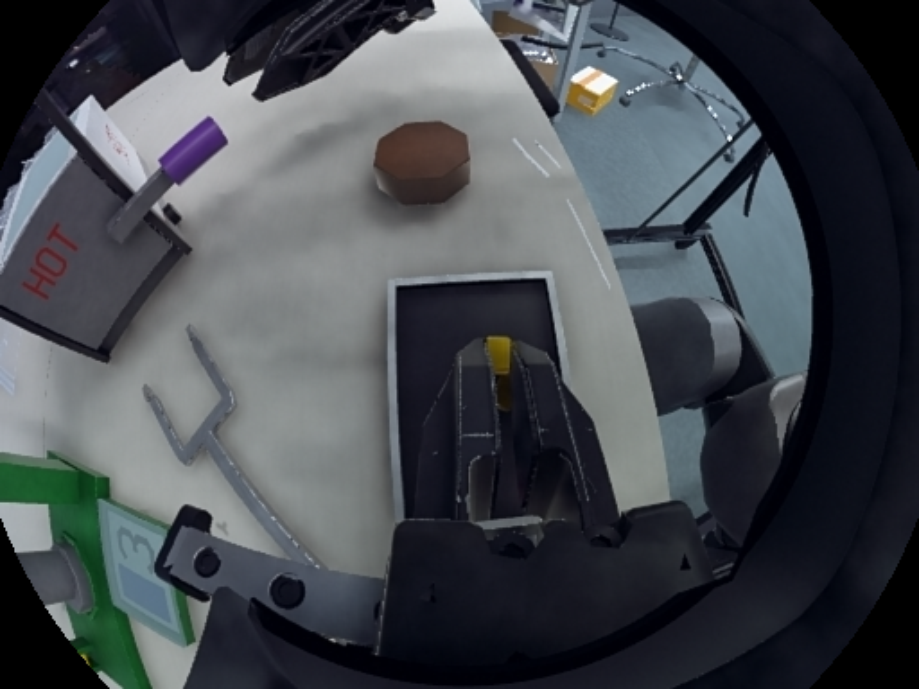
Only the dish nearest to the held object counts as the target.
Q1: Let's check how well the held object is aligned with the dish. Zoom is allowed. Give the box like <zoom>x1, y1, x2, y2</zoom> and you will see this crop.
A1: <zoom>240, 80, 800, 640</zoom>
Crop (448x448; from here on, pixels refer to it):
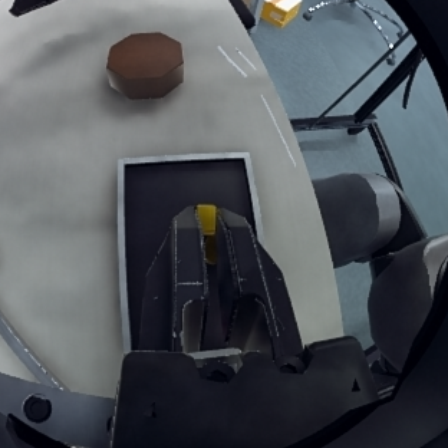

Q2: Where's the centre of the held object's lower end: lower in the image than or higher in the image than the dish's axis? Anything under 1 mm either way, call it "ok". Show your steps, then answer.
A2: Leading end at [205, 221], dish at [193, 251]
Gap along the axis ≈ 5.4 mm
Pushed straight in, it lands at [203, 224]
Its miss has a component of 26.2 px up in the image
Scale that way ≈ 2.29 px/mm
Offset = 26.2 / 2.29 = 11.4 mm
Final answer: Higher

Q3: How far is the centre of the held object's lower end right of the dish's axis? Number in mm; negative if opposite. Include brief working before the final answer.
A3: Leading end at [205, 221], dish at [193, 251]
Gap along the axis ≈ 5.4 mm
Pushed straight in, it lands at [203, 224]
Its miss has a component of 10.9 px right
Scale that way ≈ 2.33 px/mm
Offset = 10.9 / 2.33 = 4.7 mm
Final answer: 4.7
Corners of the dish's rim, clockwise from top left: [123, 163], [244, 157], [268, 342], [130, 356]
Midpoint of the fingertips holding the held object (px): [205, 213]
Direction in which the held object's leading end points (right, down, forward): [0.04, 0.20, 0.98]
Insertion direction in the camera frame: [-0.01, 0.29, 0.96]
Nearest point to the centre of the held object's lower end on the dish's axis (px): [194, 249]
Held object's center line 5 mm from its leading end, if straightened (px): [206, 218]
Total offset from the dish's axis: 12.3 mm
